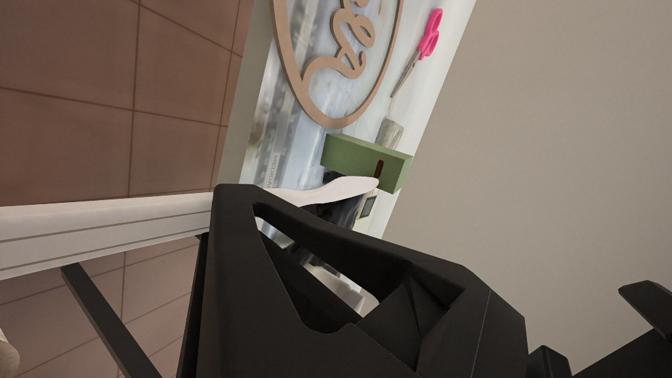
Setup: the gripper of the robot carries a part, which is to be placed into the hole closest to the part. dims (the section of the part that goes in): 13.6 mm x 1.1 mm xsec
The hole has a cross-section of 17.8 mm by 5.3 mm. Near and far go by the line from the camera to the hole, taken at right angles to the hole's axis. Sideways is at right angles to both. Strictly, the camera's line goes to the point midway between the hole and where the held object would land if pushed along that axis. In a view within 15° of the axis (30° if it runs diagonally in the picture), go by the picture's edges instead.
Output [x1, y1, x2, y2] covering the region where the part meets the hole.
[310, 140, 410, 240]
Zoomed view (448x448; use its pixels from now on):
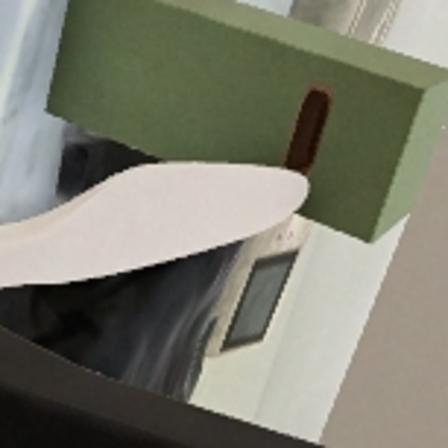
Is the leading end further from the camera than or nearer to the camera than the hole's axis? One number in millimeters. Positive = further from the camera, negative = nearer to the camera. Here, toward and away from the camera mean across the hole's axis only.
5.5
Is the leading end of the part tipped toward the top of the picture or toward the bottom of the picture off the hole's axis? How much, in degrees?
down, 8.8°
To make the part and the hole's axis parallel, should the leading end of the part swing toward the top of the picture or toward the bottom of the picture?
up
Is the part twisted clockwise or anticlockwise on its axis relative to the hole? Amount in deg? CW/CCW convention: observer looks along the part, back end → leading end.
clockwise, 13.1°
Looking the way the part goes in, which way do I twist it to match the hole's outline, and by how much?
Counterclockwise, 13.1°
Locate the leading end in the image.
(301, 199)
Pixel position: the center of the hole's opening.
(306, 135)
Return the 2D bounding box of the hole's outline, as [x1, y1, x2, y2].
[284, 88, 329, 181]
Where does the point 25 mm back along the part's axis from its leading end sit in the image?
(243, 206)
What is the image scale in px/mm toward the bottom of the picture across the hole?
5.3
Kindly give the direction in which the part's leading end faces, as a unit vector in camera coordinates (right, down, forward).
[0.55, -0.07, 0.83]
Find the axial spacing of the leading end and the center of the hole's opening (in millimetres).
2.9 mm
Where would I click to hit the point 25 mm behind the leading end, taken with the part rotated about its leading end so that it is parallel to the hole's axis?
(251, 228)
